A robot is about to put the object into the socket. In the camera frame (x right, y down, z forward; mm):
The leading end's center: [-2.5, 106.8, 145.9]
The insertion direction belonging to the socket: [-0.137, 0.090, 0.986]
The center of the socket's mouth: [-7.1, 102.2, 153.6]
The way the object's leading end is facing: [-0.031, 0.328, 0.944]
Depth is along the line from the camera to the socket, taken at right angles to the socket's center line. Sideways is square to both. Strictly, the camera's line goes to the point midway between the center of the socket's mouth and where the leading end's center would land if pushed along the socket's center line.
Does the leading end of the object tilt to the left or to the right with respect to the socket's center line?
Right
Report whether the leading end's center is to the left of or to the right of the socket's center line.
Right
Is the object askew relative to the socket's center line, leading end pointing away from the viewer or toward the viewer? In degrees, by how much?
Away, 15°
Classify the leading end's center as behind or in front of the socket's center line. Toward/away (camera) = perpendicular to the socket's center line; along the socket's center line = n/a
Behind
